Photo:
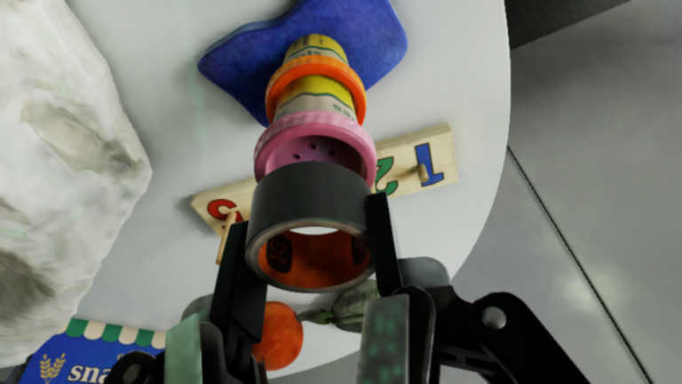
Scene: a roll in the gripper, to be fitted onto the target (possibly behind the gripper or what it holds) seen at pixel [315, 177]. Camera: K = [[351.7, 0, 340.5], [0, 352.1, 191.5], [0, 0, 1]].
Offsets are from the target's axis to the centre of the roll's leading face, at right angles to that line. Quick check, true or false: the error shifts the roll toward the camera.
False
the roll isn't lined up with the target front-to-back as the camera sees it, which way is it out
back, away from the camera
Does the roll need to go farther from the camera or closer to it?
Closer to the camera, by 3.6 mm.
